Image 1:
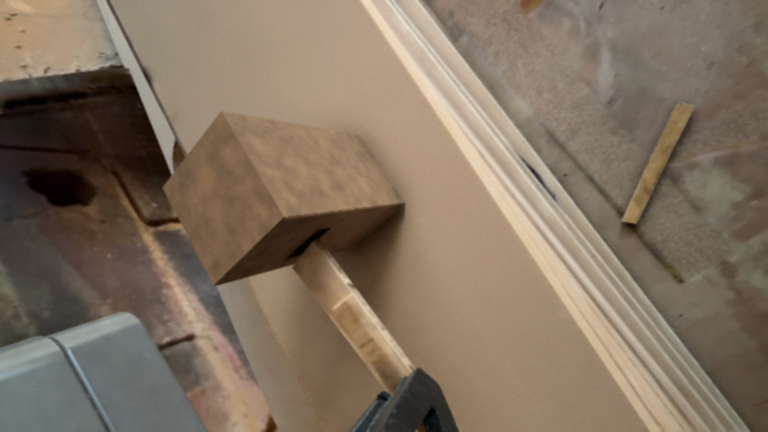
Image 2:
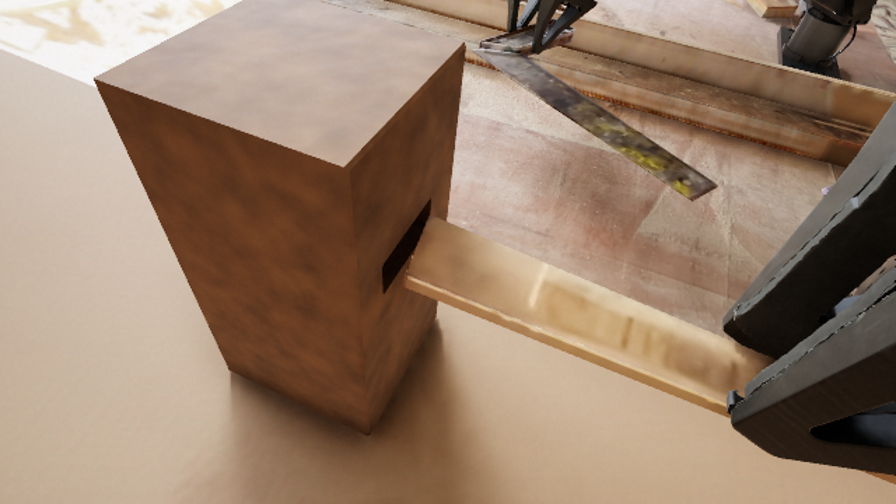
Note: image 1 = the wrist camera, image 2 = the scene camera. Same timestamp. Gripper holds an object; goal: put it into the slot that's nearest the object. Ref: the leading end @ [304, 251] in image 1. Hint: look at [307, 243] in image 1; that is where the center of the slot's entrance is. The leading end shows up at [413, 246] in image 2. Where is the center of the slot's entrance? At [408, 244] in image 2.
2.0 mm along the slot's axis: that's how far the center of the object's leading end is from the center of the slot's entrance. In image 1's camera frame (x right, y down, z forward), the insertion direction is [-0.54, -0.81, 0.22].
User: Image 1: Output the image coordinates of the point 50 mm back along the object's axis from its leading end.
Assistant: [384, 354]

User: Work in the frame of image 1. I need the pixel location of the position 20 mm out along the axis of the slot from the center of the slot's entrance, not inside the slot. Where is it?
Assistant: [333, 286]

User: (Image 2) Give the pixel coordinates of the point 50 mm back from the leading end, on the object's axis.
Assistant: [662, 345]

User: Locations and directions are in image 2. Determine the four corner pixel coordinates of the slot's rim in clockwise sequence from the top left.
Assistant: [431, 196], [429, 226], [382, 296], [382, 266]

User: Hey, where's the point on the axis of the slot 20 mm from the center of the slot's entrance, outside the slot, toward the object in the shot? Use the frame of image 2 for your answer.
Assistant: [501, 280]

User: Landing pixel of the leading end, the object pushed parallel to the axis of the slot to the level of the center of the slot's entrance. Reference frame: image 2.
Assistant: [404, 243]

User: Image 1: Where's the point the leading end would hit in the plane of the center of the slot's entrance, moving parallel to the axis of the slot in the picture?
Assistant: [301, 246]

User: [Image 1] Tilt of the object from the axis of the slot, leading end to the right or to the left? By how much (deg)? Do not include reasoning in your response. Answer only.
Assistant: Left, 6.7 degrees

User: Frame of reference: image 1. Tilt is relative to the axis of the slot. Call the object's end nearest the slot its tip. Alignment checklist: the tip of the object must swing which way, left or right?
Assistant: right

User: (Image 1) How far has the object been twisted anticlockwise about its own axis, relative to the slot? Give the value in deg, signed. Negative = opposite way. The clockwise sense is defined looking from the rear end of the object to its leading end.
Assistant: 1.2

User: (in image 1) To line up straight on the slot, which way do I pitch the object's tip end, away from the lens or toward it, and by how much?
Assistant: Away from the lens, 2.3°

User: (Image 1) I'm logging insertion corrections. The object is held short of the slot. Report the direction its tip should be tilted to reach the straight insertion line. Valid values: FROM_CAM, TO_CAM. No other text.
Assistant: FROM_CAM

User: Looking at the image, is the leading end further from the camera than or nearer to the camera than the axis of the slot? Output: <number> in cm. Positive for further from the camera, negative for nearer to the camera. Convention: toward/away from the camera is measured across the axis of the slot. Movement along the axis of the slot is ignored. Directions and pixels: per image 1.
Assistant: -0.05

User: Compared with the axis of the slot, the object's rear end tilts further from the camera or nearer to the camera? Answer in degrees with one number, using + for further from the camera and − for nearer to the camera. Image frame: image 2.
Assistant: 7.0

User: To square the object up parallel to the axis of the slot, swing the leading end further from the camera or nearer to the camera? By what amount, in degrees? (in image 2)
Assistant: Further, 7.0 degrees
